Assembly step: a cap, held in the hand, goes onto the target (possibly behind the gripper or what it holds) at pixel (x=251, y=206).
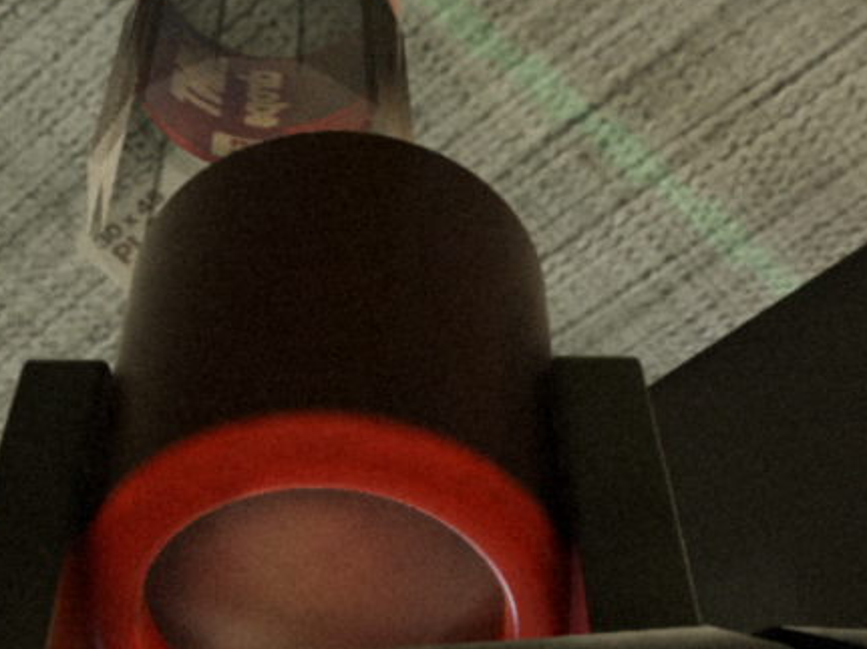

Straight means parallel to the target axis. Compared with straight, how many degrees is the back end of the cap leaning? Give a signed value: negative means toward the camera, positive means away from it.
+4°
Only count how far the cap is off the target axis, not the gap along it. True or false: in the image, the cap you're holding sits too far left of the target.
False
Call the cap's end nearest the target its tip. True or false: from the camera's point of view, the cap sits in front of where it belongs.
False
